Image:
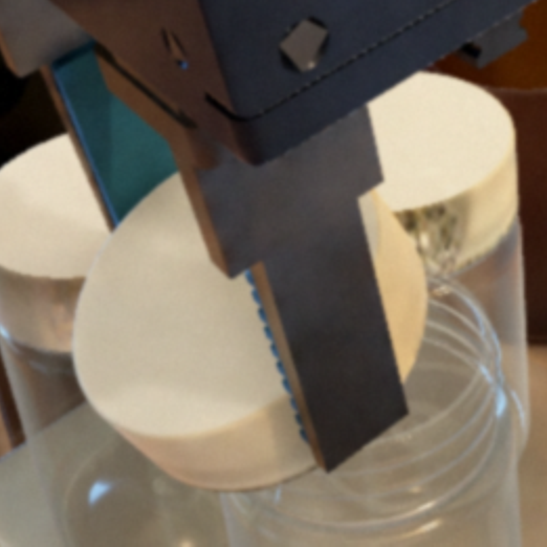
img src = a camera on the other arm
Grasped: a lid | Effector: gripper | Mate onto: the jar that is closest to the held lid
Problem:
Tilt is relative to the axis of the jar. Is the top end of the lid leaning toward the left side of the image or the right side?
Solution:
Left side
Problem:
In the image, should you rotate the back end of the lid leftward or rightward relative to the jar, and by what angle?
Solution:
Rightward, 21°
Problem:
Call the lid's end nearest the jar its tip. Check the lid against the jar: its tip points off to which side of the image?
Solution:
Right
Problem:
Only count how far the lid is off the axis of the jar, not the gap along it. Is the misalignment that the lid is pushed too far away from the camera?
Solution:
No
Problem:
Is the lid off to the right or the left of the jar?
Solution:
It's off to the left.
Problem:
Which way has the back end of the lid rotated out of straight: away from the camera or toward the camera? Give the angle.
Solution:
Toward the camera, 12°
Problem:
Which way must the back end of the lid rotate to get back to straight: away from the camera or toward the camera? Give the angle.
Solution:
Away from the camera, 12°
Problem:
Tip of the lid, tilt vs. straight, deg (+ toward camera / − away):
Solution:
-12°
